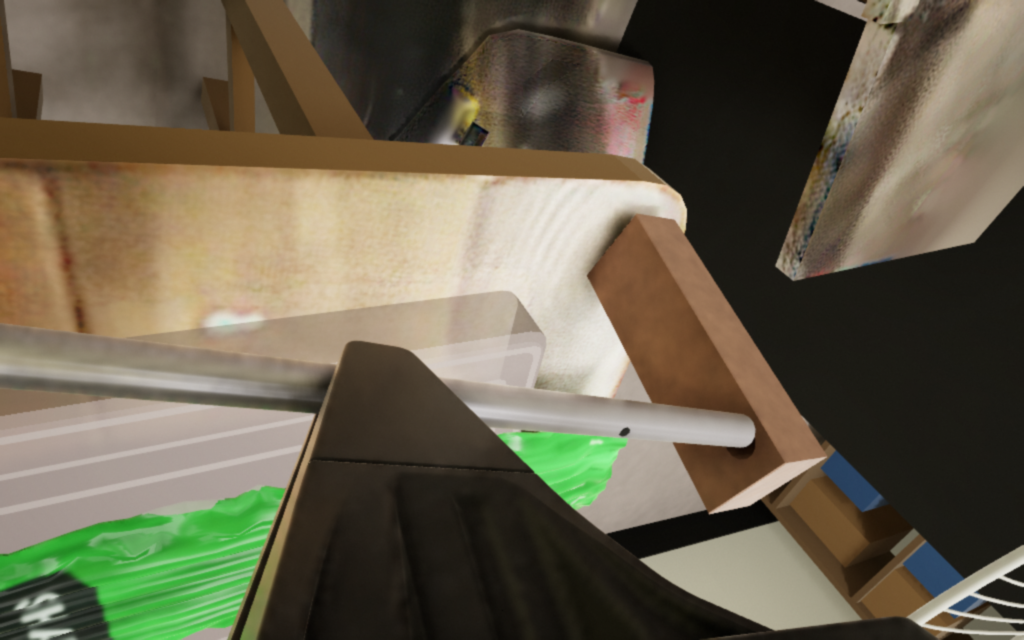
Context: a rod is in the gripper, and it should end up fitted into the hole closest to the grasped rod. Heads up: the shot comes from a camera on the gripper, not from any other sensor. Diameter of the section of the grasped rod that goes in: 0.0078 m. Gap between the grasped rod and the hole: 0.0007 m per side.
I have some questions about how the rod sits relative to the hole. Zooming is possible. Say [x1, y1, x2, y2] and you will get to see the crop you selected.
[670, 310, 870, 510]
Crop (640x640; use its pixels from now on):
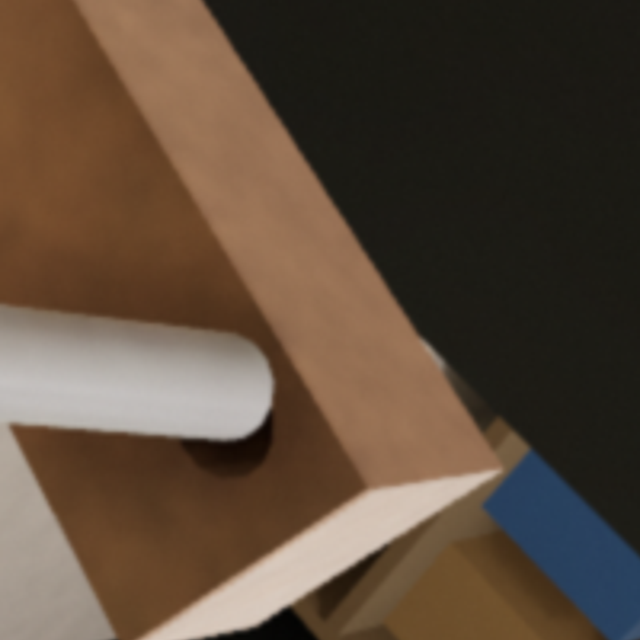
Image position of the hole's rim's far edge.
[174, 424]
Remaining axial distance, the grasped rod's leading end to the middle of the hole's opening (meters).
0.007 m
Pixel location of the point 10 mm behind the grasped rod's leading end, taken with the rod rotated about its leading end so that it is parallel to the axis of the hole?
[147, 396]
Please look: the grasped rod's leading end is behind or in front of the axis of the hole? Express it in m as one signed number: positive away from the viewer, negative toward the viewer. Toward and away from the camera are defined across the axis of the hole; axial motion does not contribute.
-0.007
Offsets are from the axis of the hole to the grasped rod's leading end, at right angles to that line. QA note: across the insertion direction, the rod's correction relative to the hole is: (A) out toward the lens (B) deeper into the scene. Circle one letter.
B
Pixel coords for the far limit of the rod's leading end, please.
[192, 392]
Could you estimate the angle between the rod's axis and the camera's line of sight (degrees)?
37.1°
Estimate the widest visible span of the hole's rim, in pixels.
122 px
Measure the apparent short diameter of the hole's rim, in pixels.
95 px
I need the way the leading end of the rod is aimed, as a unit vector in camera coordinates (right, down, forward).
[0.83, 0.16, 0.54]
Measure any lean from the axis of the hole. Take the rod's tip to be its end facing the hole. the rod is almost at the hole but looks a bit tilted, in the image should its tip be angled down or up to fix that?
its tip should be angled up.
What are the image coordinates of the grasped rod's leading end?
[236, 387]
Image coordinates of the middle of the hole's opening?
[222, 419]
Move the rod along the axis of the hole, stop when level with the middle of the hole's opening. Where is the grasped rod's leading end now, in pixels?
[296, 380]
